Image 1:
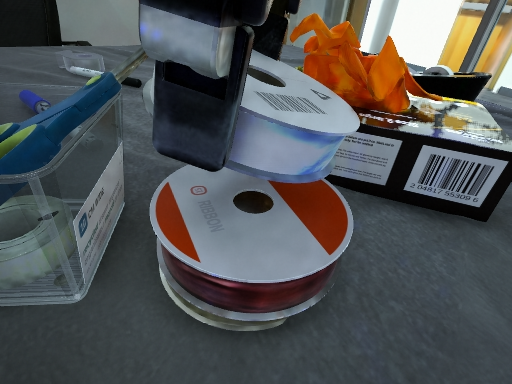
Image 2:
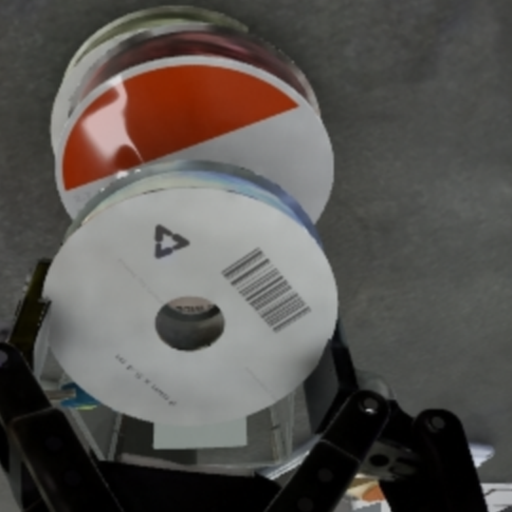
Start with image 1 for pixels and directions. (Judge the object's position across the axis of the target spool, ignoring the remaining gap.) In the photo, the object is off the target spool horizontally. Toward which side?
The left side

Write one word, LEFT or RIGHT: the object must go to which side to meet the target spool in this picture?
RIGHT

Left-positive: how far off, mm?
6.3 mm

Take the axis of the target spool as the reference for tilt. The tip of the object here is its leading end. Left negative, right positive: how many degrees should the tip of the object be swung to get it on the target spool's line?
16°
